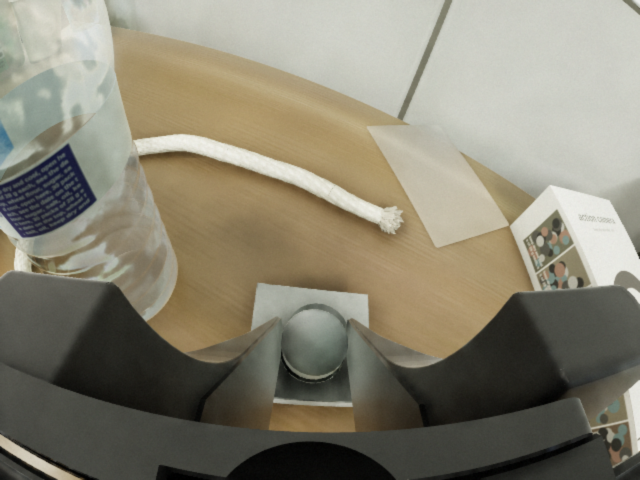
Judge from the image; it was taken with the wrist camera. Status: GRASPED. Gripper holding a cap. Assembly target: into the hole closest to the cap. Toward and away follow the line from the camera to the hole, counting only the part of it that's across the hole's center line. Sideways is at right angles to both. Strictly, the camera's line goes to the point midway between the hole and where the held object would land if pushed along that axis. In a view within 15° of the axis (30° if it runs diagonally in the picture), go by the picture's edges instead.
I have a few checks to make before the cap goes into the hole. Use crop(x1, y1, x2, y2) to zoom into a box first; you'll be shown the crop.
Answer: crop(200, 280, 380, 460)
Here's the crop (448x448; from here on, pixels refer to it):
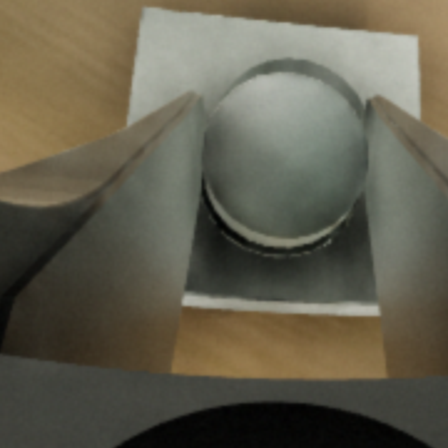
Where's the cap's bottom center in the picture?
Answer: (280, 173)
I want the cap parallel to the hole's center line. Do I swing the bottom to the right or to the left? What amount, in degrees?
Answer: 4° left
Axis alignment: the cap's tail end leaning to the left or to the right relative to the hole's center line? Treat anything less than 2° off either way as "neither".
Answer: left
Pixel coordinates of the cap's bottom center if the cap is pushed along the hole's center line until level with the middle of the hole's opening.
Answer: (278, 176)
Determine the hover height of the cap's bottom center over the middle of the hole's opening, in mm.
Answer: 2.2
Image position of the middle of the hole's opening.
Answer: (293, 136)
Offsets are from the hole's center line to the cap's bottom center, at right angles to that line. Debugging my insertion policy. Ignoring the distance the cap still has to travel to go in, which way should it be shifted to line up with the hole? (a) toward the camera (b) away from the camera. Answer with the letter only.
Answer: b
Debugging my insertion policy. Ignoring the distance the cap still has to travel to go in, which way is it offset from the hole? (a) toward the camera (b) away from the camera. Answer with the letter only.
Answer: a
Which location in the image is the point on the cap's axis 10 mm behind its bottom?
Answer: (285, 158)
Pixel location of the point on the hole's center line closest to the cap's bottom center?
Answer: (296, 133)
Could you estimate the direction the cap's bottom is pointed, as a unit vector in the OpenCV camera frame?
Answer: [-0.12, 0.57, 0.82]
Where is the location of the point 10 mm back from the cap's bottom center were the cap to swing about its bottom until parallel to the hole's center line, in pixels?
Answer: (289, 160)
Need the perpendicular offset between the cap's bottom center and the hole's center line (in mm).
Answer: 8.4
